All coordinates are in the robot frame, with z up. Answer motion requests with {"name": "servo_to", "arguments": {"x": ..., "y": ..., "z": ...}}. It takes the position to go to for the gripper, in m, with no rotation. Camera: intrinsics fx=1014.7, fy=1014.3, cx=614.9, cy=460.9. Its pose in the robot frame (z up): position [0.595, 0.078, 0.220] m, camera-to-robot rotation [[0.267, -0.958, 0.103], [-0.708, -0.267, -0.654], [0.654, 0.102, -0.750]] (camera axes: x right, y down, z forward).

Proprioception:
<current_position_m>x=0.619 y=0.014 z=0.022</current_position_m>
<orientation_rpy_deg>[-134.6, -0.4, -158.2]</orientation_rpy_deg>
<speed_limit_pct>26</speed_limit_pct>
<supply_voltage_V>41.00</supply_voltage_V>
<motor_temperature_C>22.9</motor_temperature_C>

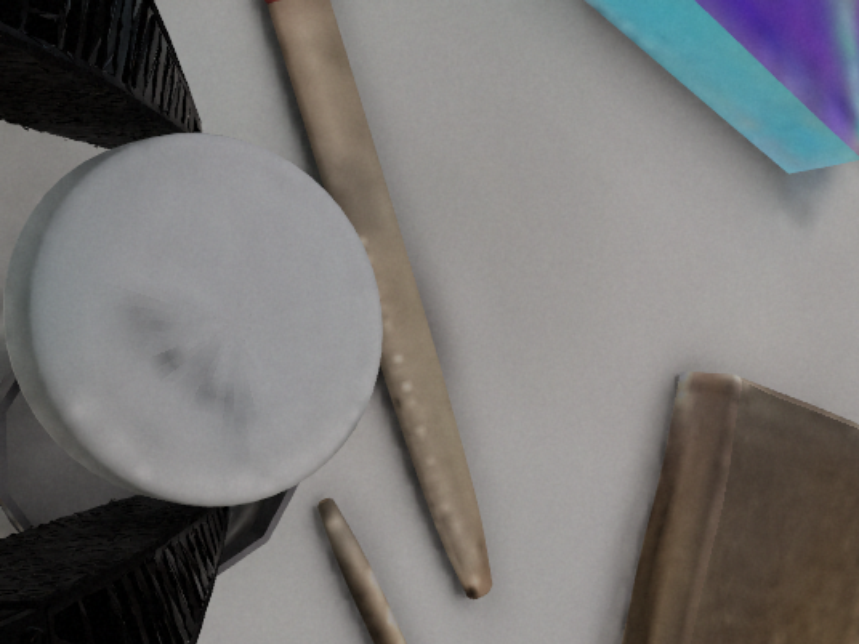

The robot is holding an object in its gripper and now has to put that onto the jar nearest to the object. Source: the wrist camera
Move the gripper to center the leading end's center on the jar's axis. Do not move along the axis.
{"name": "servo_to", "arguments": {"x": 0.598, "y": 0.009, "z": 0.022}}
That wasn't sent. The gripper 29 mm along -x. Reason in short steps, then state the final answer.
Now at x=0.619 y=0.014 z=0.022
Move by x=-0.029 y=0.000 z=0.000
x: 0.619 - 0.029 = 0.590
y: 0.014 + 0.000 = 0.014
z: 0.022 + 0.000 = 0.022
Final answer: {"name": "servo_to", "arguments": {"x": 0.590, "y": 0.014, "z": 0.022}}
